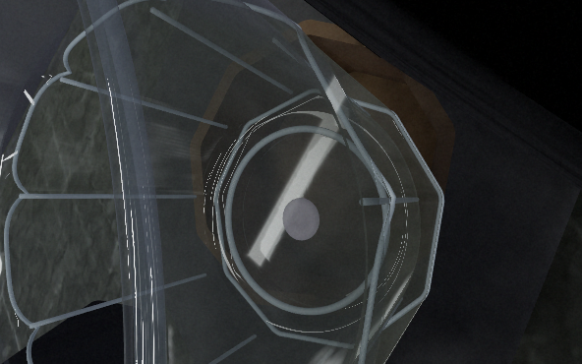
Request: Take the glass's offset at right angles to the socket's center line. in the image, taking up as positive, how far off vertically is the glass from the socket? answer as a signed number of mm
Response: -13.1 mm
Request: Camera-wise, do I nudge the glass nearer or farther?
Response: farther
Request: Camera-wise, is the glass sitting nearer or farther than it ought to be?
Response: nearer
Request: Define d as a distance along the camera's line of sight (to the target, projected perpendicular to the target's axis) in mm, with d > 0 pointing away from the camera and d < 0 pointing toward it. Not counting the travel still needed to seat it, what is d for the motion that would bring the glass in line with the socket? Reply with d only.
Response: 9.4
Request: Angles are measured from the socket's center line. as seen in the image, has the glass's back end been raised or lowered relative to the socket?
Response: it's been lowered.
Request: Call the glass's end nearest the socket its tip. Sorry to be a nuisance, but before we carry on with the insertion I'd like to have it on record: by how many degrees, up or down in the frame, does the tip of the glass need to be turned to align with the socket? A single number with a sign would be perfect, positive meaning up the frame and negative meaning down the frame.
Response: -4°
